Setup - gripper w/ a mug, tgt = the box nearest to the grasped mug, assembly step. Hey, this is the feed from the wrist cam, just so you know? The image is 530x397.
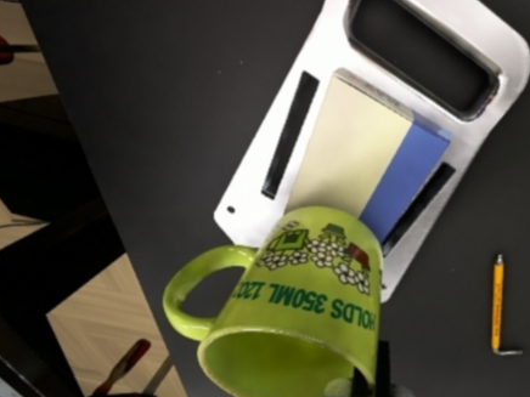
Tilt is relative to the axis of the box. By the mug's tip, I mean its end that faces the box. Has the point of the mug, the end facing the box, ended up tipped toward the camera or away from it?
Toward the camera

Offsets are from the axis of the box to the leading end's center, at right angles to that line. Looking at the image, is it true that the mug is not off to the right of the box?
No

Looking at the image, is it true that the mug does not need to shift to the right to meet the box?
Yes
